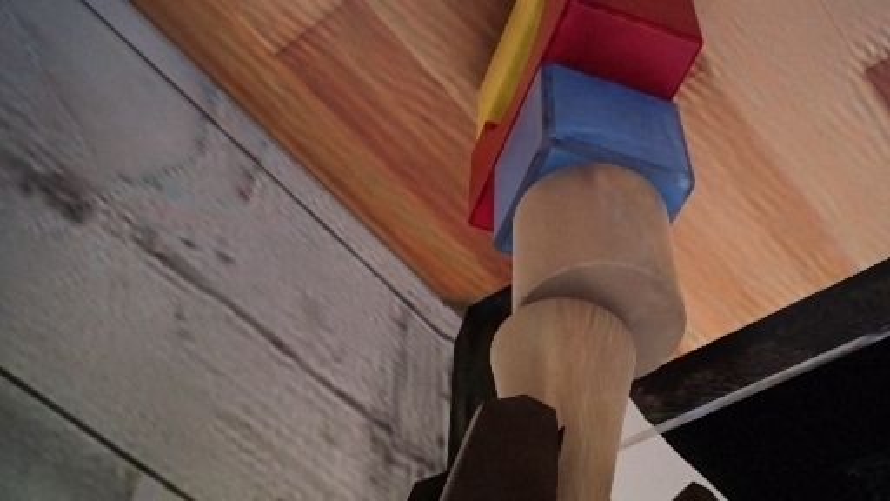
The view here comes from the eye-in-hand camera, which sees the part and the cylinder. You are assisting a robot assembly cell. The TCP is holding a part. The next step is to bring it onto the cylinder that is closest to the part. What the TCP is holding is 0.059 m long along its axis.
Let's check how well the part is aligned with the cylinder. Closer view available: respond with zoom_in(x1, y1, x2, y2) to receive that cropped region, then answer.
zoom_in(320, 11, 810, 501)
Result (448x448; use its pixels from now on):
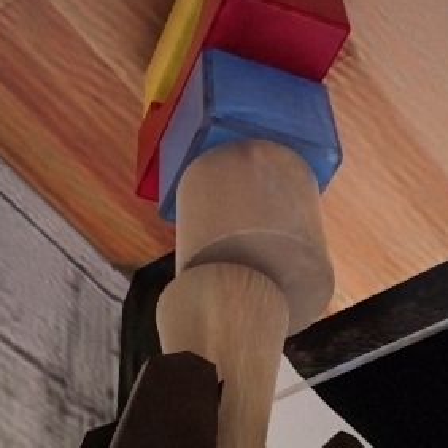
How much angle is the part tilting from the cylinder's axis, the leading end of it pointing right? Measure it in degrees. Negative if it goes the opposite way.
1
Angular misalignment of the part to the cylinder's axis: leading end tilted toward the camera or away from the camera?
away
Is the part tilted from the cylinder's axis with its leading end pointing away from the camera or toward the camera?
away
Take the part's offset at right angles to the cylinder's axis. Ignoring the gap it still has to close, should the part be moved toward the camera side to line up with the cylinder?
Yes
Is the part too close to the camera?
No.
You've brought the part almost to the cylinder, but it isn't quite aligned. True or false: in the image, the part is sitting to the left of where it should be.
True
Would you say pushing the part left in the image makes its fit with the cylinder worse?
Yes
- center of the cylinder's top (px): (255, 291)
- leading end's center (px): (221, 315)
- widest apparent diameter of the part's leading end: 133 px
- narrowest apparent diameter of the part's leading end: 105 px
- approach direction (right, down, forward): [0.05, -0.64, 0.77]
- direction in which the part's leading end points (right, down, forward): [0.09, -0.53, 0.85]
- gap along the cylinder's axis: 3 mm
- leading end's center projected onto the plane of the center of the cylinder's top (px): (221, 302)
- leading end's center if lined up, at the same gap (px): (256, 303)
